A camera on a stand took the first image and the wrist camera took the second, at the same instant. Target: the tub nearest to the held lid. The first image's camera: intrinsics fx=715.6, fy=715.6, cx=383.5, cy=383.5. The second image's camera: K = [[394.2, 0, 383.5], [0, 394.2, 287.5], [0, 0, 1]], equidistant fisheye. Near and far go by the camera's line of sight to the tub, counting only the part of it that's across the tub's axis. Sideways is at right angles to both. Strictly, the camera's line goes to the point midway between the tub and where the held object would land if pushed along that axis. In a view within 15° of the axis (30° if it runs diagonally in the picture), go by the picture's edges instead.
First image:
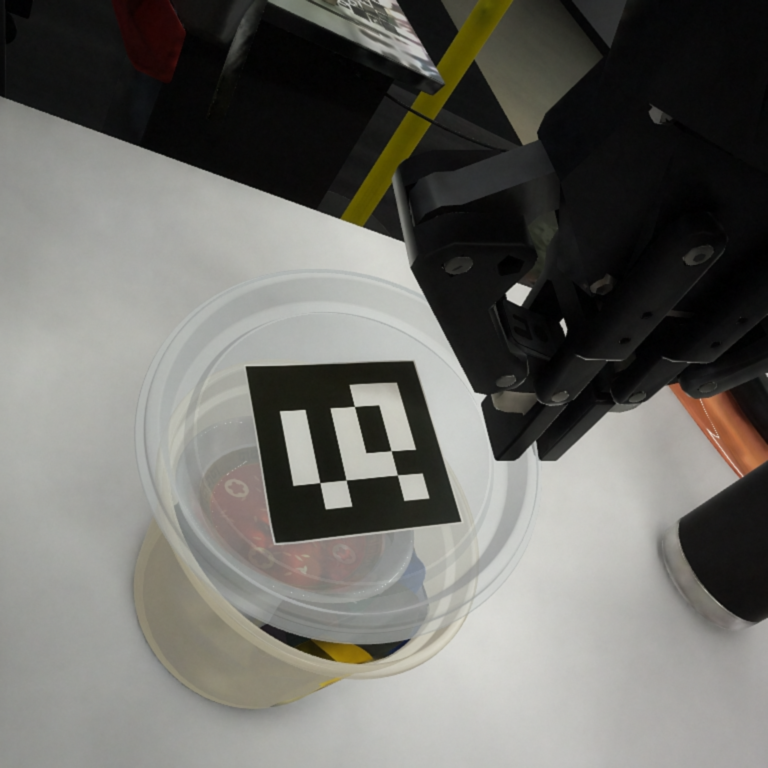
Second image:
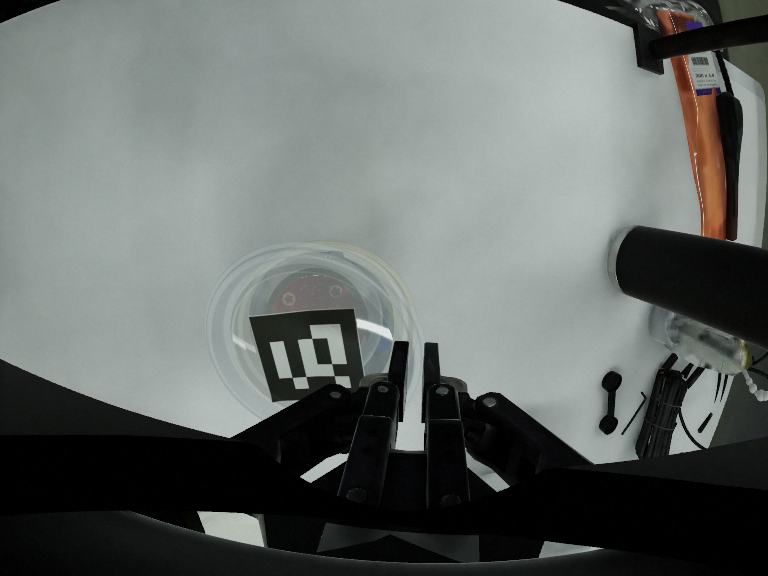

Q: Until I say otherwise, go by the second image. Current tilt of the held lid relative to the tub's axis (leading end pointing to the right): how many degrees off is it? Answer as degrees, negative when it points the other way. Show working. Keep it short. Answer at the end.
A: Leading end at (311, 348)
10 mm back along its center line: (307, 358)
If it were straight, that would be at (312, 355)
The difference has a component of 5.7 px to the left
At about 1.95 px/mm, that's 5.7 / 1.95 = 2.9 mm
Its tail end leans asin(2.9 / 10) = 17° that way, so its leading end points to the right
=> +17
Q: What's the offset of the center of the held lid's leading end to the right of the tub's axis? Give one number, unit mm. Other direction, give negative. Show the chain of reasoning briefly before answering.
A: Leading end at (311, 348), tub at (325, 337)
Gap along the axis ≈ 23.7 mm
Pushed straight in, it lands at (310, 332)
Its miss has a component of 13.6 px to the left
Scale that way ≈ 1.69 px/mm
Offset = 13.6 / 1.69 = 8.0 mm
=> -8.0
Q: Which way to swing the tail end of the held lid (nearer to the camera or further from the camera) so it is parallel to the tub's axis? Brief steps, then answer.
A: Leading end at (311, 348)
10 mm back along its center line: (307, 358)
If it were straight, that would be at (312, 355)
The difference has a component of 2.4 px further from the camera
At about 1.79 px/mm, that's 2.4 / 1.79 = 1.3 mm
Its tail end leans asin(1.3 / 10) = 7° that way, so its leading end points nearer to the camera
=> Nearer
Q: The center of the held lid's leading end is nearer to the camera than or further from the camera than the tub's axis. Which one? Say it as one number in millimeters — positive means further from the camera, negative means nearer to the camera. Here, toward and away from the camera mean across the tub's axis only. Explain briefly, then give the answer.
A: The second image: leading end at (311, 348), tub at (325, 337)
The first image: leading end at (347, 439), tub at (336, 494)
Let g be the gap along the axis, d the offset away from the second image's camera, and s the offset to the right in the second image
s ≈ -8.1 mm
In the second image it looks 4.4 mm out along the axis: 0.37 g + 0.93 d + 0.04 s = 4.4
In the first image it looks 14.2 mm out along the axis: 0.69 g - 0.49 d + 0.53 s = 14.2
Solving: g = 23.7 mm, d = -4.4 mm
=> -4.4
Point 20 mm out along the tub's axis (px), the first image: (367, 461)
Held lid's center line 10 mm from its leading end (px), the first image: (355, 424)
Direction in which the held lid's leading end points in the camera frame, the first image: [-0.28, 0.52, 0.81]
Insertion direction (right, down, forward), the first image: [-0.51, 0.61, 0.61]
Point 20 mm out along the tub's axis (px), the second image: (327, 351)
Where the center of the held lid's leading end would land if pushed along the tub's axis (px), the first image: (311, 481)
